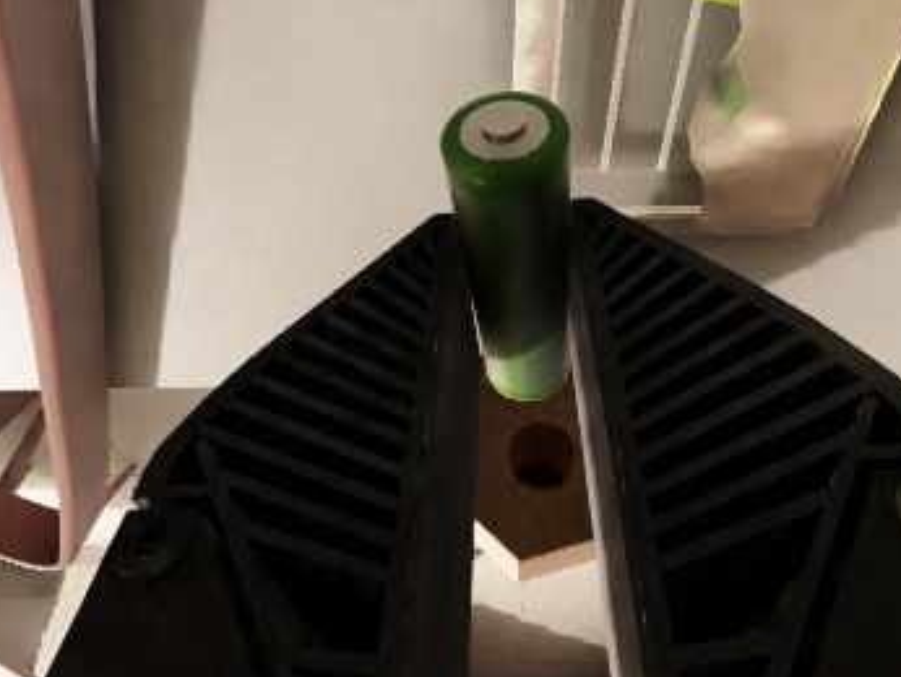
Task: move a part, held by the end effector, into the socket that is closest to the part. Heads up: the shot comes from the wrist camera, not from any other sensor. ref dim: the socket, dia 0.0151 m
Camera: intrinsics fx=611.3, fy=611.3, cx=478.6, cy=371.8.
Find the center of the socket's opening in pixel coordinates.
[541, 454]
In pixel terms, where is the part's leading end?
[528, 367]
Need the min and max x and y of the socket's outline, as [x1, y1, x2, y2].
[507, 422, 576, 488]
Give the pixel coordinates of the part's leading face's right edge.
[568, 369]
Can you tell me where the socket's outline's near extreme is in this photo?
[539, 488]
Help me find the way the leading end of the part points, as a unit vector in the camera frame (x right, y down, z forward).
[0.12, 0.51, 0.85]
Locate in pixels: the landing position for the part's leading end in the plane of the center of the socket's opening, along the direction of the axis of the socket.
[525, 434]
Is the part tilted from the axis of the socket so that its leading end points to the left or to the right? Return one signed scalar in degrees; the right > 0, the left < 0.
4
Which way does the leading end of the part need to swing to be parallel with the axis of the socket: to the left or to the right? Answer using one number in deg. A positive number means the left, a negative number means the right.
4
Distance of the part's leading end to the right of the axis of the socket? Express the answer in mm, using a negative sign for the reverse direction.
-3.9
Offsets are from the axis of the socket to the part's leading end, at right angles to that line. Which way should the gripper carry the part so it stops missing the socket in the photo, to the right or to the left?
It should carry it to the right.
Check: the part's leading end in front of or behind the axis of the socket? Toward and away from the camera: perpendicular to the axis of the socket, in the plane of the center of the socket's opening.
behind
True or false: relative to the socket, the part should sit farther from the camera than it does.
False
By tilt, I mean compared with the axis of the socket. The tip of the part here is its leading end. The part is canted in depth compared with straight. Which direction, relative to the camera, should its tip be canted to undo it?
Away from the camera
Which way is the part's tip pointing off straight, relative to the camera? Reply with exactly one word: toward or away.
toward
